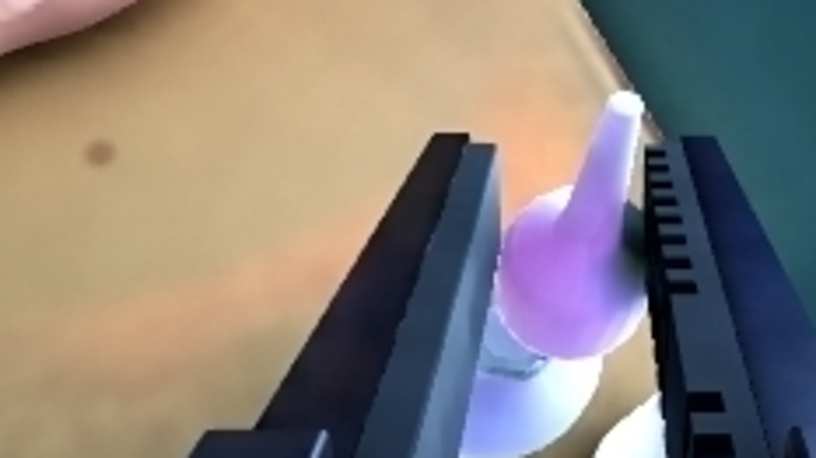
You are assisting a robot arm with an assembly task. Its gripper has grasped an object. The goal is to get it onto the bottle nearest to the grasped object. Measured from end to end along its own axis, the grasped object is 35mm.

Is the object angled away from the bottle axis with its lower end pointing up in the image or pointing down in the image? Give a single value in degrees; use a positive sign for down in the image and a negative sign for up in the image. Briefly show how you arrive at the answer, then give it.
Lower end at (568, 294)
30 mm back along its center line: (611, 135)
If it were straight, that would be at (615, 207)
The difference has a component of 74.4 px up in the image
At about 11.34 px/mm, that's 74.4 / 11.34 = 6.6 mm
Its rear end leans asin(6.6 / 30) = 13° that way, so its lower end points down in the image
Answer: 13
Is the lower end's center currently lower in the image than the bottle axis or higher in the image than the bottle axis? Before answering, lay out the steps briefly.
Lower end at (568, 294), bottle at (512, 324)
Gap along the axis ≈ 24.5 mm
Pushed straight on, it lands at (545, 337)
Its miss has a component of 11.1 px down in the image
Scale that way ≈ 7.27 px/mm
Offset = 11.1 / 7.27 = 1.5 mm
Answer: lower
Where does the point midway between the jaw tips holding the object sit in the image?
(575, 193)
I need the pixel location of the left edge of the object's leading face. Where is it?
(492, 291)
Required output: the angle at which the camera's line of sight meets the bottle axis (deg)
12 deg
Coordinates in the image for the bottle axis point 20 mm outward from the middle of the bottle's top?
(524, 289)
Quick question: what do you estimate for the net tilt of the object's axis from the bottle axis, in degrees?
13 deg
